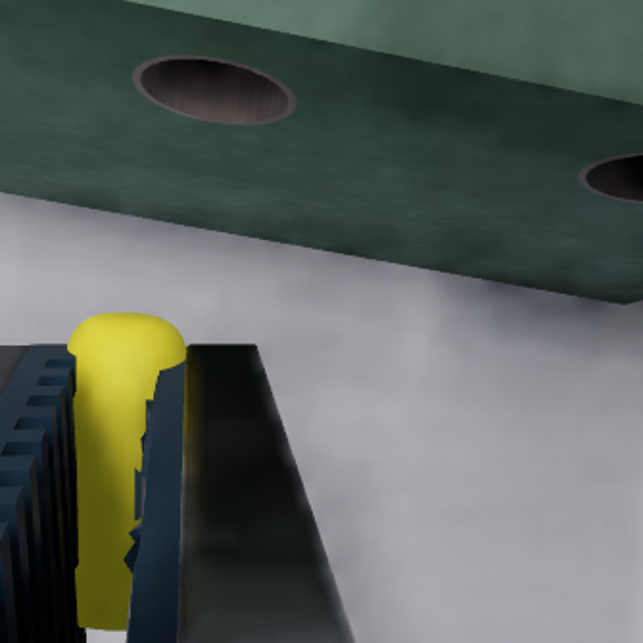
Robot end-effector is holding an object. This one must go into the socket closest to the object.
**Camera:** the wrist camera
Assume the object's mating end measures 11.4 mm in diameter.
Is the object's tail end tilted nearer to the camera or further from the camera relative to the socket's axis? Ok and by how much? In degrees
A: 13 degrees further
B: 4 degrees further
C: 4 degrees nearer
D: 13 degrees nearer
A

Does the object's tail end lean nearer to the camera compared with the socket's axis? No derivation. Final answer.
No

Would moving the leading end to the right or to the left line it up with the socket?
Right

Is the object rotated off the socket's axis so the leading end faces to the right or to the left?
Left
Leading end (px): [128, 313]
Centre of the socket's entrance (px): [214, 93]
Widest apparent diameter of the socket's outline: 150 px
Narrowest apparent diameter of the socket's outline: 58 px
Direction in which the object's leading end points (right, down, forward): [0.06, -0.98, -0.18]
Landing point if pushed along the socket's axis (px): [167, 81]
